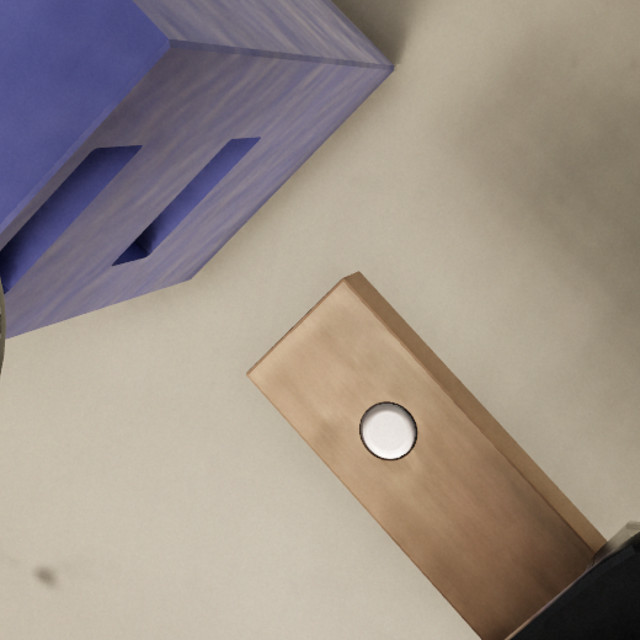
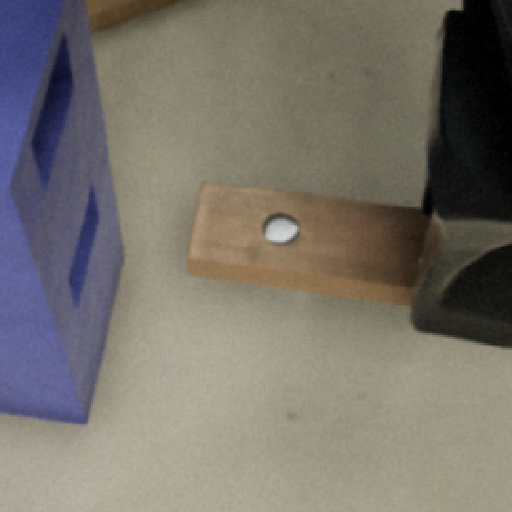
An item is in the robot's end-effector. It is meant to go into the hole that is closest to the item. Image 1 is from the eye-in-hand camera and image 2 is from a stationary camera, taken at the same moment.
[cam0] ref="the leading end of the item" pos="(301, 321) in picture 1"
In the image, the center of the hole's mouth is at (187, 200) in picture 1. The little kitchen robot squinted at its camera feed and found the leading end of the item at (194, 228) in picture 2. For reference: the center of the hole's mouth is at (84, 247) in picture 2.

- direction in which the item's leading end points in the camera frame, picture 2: [-0.98, -0.15, 0.10]

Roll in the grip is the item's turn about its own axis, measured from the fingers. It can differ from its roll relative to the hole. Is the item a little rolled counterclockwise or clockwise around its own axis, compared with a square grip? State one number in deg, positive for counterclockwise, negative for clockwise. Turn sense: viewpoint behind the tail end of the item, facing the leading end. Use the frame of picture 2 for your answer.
1

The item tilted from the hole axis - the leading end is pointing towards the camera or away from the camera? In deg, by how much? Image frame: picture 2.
0°
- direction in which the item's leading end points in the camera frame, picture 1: [-0.67, -0.73, 0.15]

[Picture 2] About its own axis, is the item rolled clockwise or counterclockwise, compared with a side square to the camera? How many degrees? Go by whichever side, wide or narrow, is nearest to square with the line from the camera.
clockwise, 32°
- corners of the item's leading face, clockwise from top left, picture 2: (201, 180), (201, 201), (187, 276), (186, 257)
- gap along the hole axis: 22.7 mm

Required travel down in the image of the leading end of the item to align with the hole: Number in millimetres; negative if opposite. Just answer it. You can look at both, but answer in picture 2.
6.7

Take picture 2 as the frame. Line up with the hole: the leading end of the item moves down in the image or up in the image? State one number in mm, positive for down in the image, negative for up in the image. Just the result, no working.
6.7
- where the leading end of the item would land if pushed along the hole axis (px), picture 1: (179, 189)
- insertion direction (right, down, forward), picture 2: [-0.98, -0.14, 0.10]
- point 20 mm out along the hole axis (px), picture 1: (290, 312)

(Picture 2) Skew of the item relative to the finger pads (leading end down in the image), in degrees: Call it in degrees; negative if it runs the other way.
1

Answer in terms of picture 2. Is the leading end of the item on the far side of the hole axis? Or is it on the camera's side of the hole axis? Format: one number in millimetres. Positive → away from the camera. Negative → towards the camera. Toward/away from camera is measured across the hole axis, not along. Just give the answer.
-5.3

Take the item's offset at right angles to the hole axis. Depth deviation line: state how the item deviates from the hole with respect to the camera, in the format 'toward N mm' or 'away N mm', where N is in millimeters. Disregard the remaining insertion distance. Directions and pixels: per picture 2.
toward 5.3 mm
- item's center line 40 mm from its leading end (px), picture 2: (397, 254)
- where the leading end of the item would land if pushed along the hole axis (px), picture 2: (82, 214)
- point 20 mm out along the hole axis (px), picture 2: (179, 260)

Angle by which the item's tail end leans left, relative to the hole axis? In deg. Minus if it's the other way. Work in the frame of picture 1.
0

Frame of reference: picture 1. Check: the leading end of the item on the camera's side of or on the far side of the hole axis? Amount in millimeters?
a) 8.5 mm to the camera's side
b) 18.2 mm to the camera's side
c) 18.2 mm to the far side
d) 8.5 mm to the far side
a

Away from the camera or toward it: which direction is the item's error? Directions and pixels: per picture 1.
Toward the camera.
